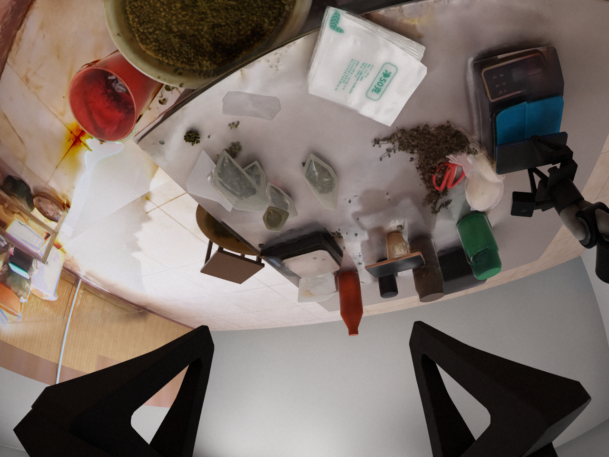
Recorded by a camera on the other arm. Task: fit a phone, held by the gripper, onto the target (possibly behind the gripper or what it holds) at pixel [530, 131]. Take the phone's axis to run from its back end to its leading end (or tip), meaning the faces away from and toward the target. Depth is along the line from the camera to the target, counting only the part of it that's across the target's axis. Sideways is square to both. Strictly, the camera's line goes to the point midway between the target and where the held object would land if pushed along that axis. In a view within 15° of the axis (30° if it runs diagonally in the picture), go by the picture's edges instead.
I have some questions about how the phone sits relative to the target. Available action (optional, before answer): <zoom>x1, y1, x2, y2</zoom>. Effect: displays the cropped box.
<zoom>450, 90, 590, 230</zoom>
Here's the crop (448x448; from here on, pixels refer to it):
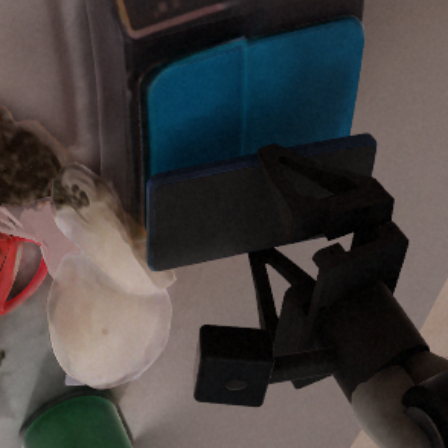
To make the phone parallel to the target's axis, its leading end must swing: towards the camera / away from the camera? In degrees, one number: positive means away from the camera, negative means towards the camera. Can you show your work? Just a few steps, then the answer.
If it were straight, the phone would be seen about 57° from end-on
It's seen about 50° from end-on
Its back end leans 57 - 50 = 7° towards the camera, so its leading end points away from the camera
Answer: -7
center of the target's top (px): (258, 134)
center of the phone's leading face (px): (260, 197)
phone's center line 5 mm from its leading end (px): (264, 203)
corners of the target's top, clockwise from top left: (143, 77), (369, 11), (342, 181), (143, 249)
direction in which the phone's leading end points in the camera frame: [0.13, -0.83, 0.55]
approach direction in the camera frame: [-0.01, -0.82, 0.57]
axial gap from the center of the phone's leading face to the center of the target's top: 29.2 mm
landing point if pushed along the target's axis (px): (237, 166)
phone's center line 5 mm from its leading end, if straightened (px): (265, 203)
